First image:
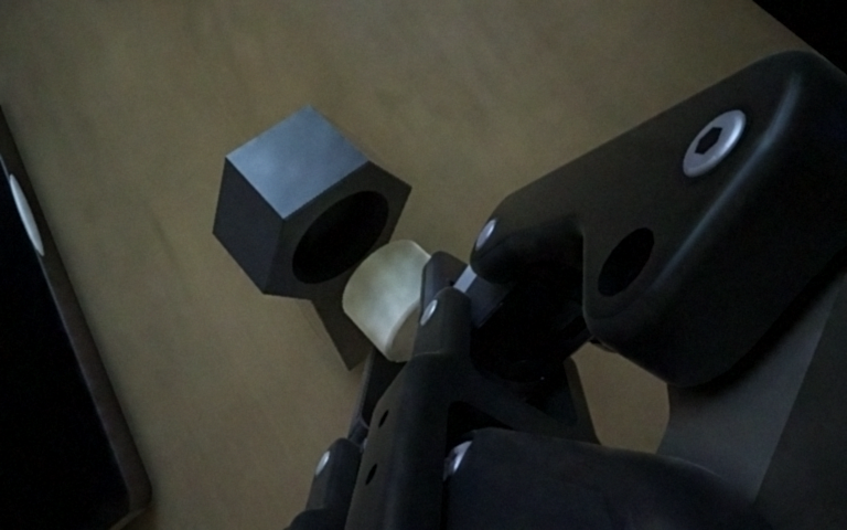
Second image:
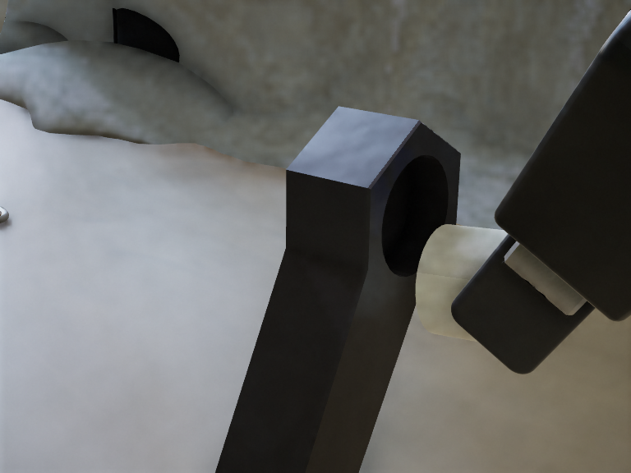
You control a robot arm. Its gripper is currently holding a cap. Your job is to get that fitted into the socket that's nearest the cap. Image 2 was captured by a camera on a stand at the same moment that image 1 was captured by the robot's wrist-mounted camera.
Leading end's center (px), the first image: [383, 280]
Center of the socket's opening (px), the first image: [342, 239]
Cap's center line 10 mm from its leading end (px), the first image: [407, 303]
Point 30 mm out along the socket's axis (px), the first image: [422, 321]
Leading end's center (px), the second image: [442, 279]
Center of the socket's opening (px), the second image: [416, 216]
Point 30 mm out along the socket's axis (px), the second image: [532, 244]
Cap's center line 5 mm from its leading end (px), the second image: [461, 281]
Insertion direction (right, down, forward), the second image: [-0.79, -0.22, 0.57]
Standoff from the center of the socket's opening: 10 mm
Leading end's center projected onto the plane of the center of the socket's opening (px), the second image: [407, 269]
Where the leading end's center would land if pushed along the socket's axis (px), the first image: [359, 255]

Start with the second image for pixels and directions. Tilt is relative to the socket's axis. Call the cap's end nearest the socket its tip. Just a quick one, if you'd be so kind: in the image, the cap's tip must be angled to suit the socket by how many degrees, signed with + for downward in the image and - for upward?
-7°

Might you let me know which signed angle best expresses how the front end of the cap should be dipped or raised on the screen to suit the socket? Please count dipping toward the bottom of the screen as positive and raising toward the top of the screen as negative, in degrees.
-7°

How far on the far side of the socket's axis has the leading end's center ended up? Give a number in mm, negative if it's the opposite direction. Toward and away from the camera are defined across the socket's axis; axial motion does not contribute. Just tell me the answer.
2

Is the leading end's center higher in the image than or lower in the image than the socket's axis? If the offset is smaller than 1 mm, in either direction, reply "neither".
Lower

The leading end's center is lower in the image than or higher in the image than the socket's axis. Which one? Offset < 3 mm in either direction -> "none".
Lower

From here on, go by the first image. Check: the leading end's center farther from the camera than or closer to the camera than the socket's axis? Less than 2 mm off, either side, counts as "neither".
Farther

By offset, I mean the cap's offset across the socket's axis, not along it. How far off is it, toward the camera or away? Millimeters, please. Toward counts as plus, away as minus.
-13 mm
